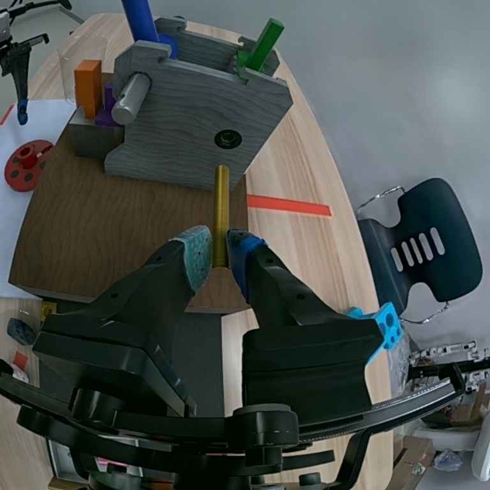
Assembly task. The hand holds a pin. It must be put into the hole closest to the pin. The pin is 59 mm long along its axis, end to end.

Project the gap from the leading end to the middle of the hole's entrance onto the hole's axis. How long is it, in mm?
25.8 mm

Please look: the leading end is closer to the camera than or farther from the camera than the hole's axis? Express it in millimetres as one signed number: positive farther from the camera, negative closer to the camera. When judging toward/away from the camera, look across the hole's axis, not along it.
-0.1

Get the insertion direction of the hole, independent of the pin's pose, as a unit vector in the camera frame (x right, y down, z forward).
[-0.02, -0.93, 0.38]

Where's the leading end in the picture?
(221, 169)

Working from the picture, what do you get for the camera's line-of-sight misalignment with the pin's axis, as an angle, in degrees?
50°

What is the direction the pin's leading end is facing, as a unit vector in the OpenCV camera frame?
[-0.03, -0.93, 0.38]

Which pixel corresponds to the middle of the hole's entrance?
(228, 139)

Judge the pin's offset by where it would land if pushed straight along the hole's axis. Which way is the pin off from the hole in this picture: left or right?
left

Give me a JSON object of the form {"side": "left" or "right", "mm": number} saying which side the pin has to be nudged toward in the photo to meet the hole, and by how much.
{"side": "right", "mm": 3.0}

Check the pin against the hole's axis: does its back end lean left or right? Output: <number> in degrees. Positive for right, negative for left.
1

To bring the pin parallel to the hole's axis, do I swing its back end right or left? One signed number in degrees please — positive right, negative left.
-1

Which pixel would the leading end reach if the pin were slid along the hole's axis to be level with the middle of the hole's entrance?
(223, 139)

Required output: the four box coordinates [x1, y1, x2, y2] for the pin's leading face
[214, 164, 228, 173]
